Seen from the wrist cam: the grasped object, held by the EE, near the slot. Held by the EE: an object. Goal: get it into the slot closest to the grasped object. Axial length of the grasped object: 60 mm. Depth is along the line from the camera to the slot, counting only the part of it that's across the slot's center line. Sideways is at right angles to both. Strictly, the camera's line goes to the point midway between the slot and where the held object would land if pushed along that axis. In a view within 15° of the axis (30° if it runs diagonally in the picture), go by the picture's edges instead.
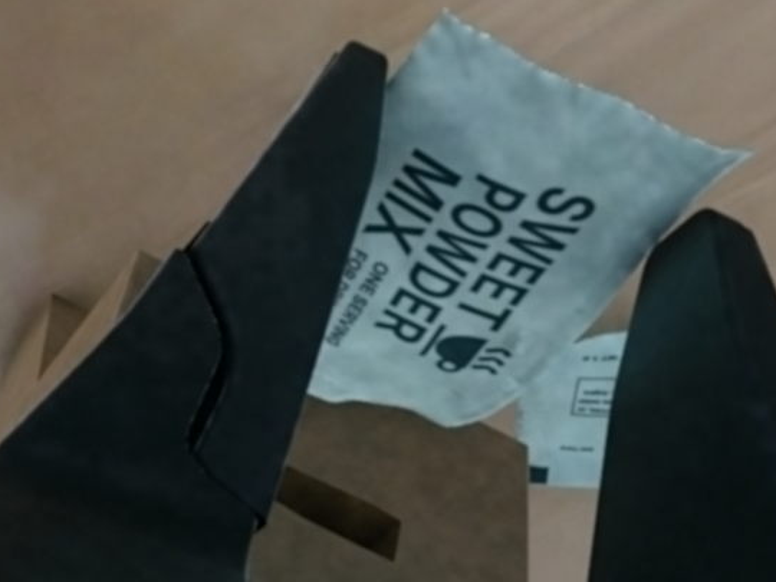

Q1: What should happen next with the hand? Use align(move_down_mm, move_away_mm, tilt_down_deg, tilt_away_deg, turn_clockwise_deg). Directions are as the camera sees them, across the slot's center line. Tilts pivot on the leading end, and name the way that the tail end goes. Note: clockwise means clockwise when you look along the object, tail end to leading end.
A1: align(5.0, 0.5, 0, 10, 0)
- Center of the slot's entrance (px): (282, 483)
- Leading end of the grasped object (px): (318, 385)
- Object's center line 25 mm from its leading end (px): (419, 282)
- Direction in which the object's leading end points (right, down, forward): [-0.43, 0.60, 0.67]
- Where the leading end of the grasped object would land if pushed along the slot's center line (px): (251, 453)
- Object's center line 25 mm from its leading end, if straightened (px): (439, 261)
